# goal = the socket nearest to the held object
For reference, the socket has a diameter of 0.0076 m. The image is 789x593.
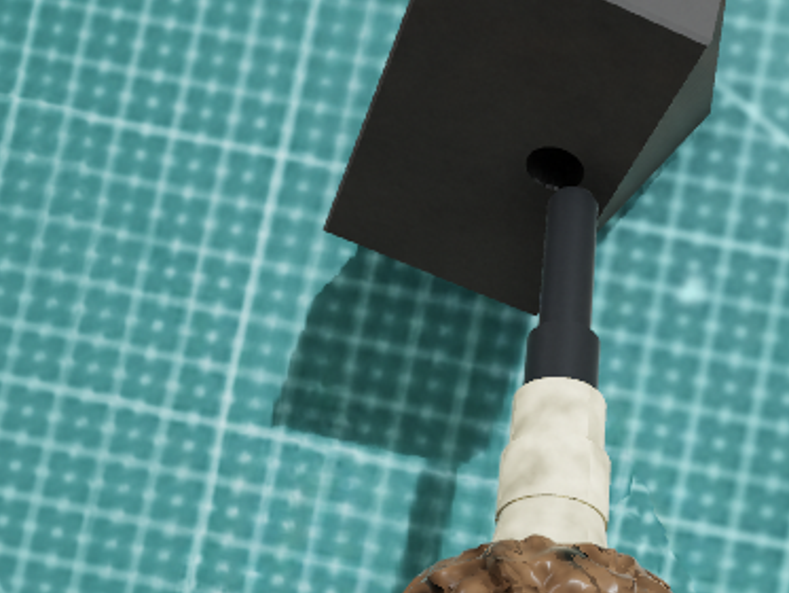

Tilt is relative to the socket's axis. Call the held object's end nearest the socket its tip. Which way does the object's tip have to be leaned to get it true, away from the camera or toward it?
Toward
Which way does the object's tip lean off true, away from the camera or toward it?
Away
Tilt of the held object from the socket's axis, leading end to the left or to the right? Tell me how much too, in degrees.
8° left
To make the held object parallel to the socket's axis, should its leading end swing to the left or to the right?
Right
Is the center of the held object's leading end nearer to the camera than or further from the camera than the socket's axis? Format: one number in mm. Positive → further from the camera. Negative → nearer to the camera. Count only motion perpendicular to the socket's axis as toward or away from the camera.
2.1
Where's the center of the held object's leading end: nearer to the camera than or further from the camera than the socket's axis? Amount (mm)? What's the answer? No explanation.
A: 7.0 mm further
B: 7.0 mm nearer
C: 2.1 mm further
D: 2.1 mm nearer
C
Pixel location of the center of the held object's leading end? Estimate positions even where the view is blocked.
(573, 200)
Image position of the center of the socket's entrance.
(555, 168)
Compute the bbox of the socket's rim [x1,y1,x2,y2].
[526, 146, 584, 190]
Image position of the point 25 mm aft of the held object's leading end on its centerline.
(562, 356)
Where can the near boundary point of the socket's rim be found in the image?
(560, 148)
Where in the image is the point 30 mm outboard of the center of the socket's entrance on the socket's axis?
(502, 353)
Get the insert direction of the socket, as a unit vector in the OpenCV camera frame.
[0.20, -0.81, 0.55]
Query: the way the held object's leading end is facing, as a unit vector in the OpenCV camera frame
[0.05, -0.83, 0.56]
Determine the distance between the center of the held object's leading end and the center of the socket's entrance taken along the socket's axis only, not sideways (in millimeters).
2.4
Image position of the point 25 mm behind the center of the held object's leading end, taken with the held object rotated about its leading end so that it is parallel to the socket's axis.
(531, 353)
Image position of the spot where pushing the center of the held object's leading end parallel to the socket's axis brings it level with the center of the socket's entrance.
(576, 186)
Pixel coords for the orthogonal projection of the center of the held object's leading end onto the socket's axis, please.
(551, 182)
